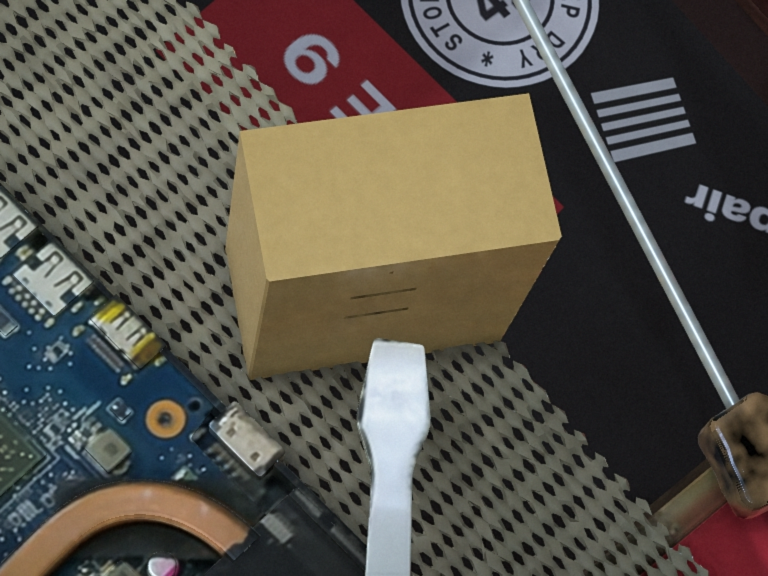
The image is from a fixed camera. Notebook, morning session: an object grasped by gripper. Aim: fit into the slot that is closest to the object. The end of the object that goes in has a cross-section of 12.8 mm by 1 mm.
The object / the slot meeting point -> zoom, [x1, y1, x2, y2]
[220, 140, 630, 550]
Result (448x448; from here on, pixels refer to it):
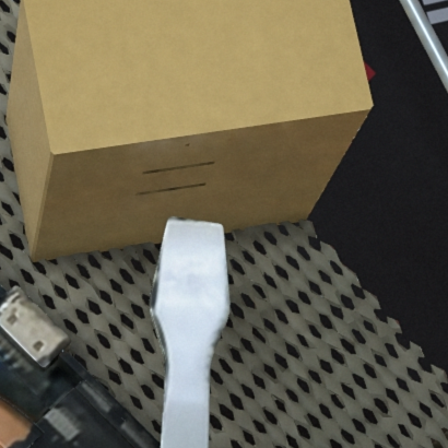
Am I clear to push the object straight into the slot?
No. Tilt the object's rear end 12.8° right and 2.6° away from the camera, pivoting on its leading end. Roll it 9.0° clockwise, as seen from its rear end. Move the object 1 mm left and 3 mm away from the camera. Then slide it straight in.
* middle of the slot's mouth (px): (178, 167)
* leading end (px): (194, 217)
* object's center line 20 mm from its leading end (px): (190, 327)
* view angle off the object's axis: 72.3°
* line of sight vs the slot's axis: 73.2°
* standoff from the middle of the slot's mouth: 11 mm
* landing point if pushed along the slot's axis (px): (183, 161)
